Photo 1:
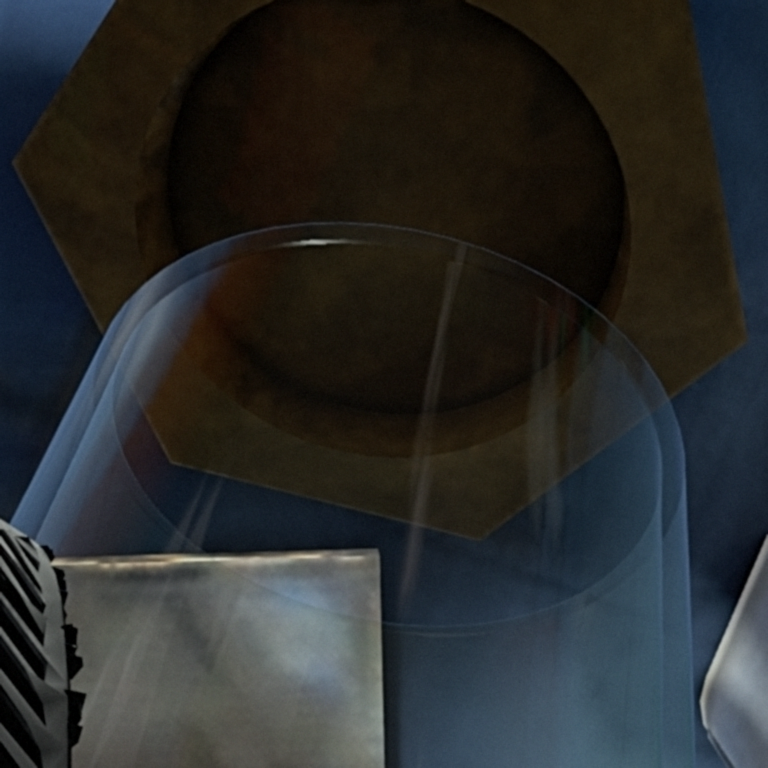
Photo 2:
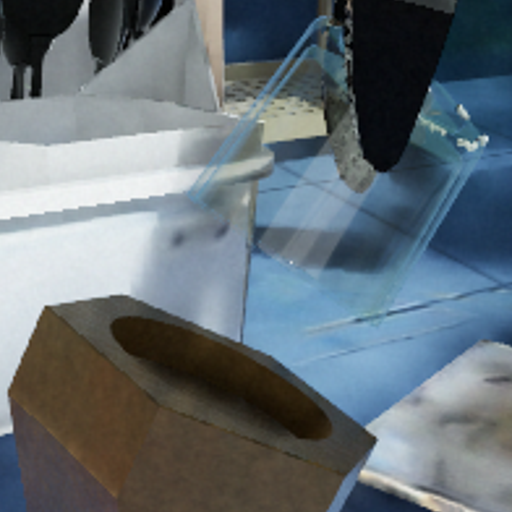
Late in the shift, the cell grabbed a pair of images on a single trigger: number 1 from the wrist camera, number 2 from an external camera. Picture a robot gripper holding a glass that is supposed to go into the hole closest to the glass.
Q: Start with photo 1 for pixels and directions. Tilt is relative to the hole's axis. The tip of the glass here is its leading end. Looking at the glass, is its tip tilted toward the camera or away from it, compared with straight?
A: toward
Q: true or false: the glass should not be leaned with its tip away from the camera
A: false
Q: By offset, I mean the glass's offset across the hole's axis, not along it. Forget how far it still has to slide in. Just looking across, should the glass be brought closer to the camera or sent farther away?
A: closer
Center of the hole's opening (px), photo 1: [374, 252]
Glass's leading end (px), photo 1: [377, 470]
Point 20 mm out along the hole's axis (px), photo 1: [350, 307]
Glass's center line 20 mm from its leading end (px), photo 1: [347, 604]
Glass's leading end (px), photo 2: [283, 263]
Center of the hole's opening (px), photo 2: [225, 376]
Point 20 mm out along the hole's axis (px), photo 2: [252, 322]
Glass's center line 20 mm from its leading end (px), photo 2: [318, 211]
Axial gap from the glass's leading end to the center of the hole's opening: 39 mm
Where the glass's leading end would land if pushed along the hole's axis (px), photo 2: [232, 367]
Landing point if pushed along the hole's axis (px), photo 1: [416, 330]
